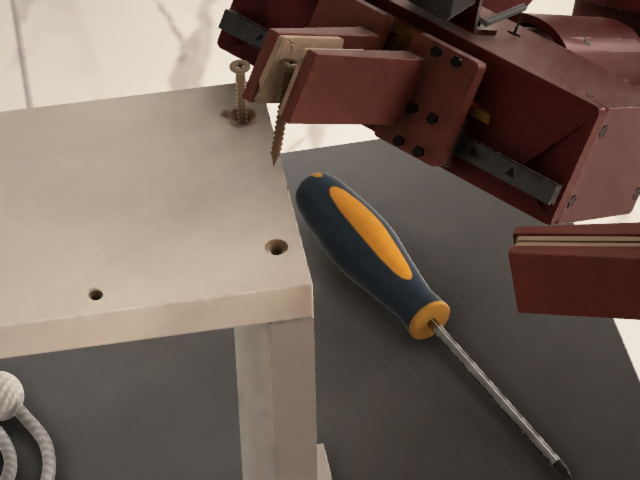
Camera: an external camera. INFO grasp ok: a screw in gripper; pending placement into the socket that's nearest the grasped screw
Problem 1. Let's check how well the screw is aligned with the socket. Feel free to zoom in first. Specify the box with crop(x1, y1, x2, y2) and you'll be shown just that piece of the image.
crop(170, 70, 390, 290)
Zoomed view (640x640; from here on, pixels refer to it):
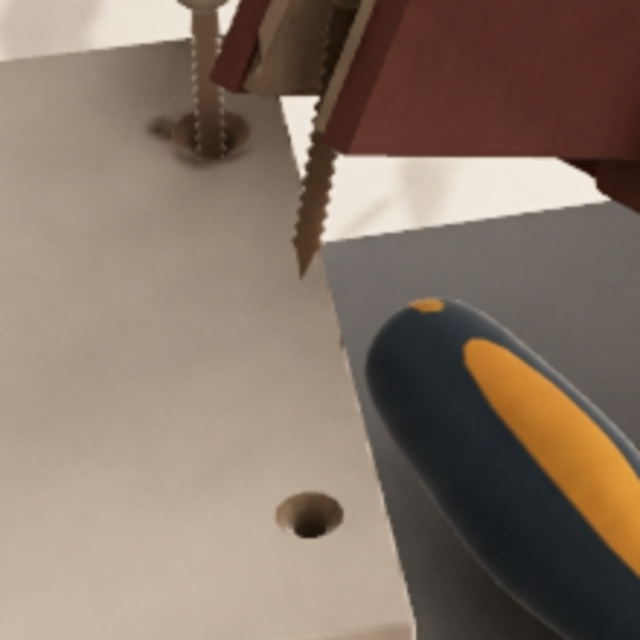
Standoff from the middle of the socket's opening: 34.9 mm
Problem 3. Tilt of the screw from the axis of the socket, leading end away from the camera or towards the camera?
Towards
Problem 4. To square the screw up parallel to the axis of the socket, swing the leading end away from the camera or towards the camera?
Away
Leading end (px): [300, 280]
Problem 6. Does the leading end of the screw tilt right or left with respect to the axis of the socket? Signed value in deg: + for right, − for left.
-10
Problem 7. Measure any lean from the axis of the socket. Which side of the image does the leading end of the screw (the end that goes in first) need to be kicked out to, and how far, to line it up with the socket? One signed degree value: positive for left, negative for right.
-10°
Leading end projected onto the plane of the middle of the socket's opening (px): [309, 518]
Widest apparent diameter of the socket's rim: 58 px
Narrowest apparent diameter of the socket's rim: 39 px
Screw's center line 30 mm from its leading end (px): [342, 34]
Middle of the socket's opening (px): [309, 515]
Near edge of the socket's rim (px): [310, 535]
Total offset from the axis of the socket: 0.6 mm
